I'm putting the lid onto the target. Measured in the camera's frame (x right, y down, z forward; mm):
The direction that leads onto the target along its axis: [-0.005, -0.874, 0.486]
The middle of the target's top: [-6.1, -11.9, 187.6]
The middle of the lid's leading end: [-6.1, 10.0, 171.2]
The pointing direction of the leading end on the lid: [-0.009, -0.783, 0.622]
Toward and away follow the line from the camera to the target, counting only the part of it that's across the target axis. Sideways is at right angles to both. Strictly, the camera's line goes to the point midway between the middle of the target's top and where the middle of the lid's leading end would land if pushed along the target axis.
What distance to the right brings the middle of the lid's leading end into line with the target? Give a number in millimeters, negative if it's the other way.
0.2

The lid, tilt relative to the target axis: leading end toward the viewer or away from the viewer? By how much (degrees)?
Away, 9°

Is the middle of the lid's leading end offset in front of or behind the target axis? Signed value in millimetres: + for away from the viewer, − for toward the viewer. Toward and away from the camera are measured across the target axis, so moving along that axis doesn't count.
-3.7
